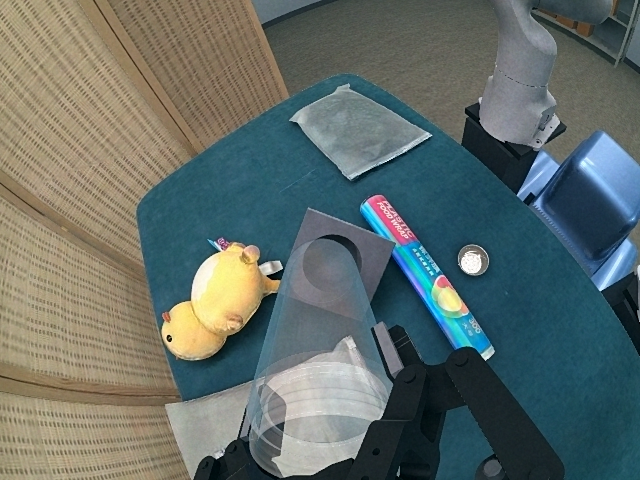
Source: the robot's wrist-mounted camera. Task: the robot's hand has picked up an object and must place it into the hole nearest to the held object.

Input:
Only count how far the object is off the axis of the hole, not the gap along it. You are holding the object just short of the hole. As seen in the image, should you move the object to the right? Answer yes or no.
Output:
Yes
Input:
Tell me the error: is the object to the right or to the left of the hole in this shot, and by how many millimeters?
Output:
To the left, 14.3 millimeters
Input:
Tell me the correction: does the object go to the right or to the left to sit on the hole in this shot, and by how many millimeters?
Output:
To the right, 14.3 millimeters
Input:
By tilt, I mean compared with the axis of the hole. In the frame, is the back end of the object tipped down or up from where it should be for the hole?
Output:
down
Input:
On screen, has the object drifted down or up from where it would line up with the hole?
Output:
Up
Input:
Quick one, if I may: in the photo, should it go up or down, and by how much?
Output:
Down, 7.5 mm
